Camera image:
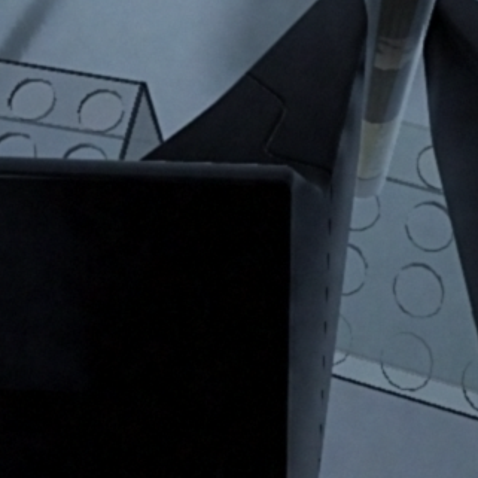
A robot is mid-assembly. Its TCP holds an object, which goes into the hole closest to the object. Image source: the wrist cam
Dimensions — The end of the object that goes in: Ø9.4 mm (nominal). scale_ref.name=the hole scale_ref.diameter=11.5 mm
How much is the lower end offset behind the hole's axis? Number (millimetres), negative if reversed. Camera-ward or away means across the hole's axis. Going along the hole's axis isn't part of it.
-5.0
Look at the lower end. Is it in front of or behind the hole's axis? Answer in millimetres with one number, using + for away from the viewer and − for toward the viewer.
-5.0
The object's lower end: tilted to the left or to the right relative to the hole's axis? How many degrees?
1.3° right
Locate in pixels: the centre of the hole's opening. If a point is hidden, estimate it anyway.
(356, 205)
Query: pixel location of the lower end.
(361, 178)
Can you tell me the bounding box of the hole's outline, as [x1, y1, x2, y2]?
[333, 182, 379, 229]
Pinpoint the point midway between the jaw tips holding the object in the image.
(384, 20)
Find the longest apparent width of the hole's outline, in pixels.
48
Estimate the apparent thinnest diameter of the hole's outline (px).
45
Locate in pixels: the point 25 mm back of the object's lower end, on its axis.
(370, 135)
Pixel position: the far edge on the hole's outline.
(362, 183)
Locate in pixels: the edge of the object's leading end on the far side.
(367, 157)
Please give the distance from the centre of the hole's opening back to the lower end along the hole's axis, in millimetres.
35.9
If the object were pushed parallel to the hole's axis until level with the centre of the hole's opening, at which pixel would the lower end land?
(349, 224)
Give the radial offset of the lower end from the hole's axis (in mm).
5.0
